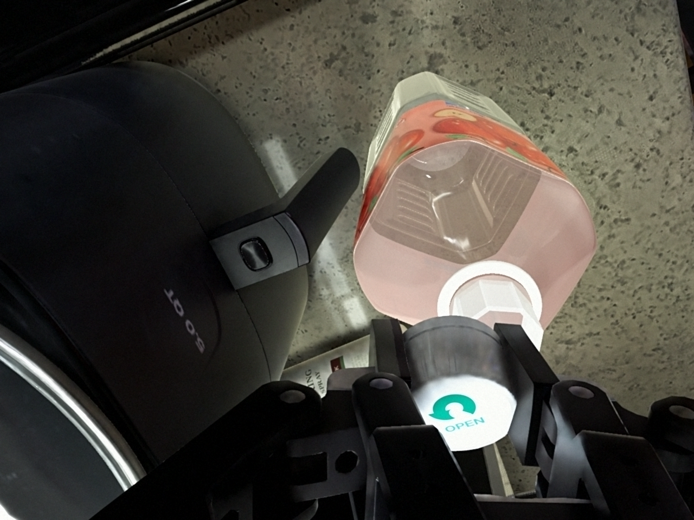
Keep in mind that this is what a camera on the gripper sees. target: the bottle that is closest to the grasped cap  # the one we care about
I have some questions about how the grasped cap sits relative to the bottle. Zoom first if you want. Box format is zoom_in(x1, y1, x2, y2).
zoom_in(230, 150, 600, 520)
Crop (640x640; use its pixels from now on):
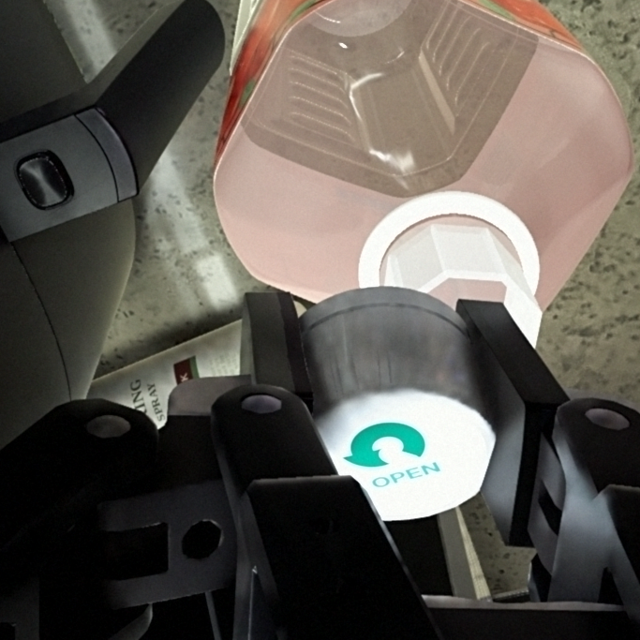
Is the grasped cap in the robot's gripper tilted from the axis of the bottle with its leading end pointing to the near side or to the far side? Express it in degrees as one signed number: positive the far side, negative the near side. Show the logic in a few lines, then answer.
If it were straight, the grasped cap would be seen about 34° from end-on
It's seen about 46° from end-on
Its rear end leans 46 - 34 = 12° to the far side, so its leading end points to the near side
Answer: -12
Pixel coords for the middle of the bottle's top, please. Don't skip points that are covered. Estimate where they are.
(465,333)
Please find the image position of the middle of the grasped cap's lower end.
(375,357)
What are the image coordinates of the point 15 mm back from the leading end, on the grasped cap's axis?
(386,429)
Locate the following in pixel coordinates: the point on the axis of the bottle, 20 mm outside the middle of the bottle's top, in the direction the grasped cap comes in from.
(489,405)
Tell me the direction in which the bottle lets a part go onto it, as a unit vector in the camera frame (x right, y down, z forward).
[0.07, -0.40, 0.91]
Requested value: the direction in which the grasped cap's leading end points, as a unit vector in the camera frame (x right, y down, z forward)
[0.03, -0.59, 0.81]
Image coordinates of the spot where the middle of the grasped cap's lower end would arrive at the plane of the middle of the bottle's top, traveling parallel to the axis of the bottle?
(371,335)
